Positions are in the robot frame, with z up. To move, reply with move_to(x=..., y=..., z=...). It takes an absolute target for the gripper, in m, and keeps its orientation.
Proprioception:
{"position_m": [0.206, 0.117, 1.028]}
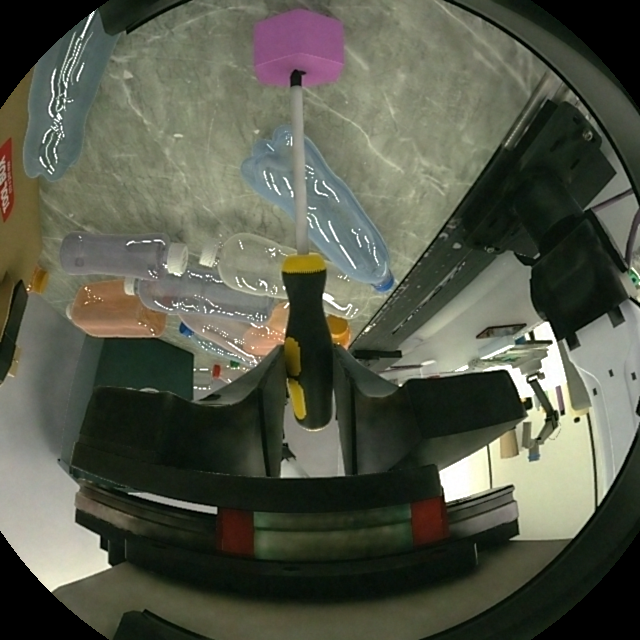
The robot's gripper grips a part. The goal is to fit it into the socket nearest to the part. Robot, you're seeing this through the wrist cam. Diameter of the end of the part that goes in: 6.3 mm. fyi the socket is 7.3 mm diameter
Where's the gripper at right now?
[0.206, 0.117, 1.028]
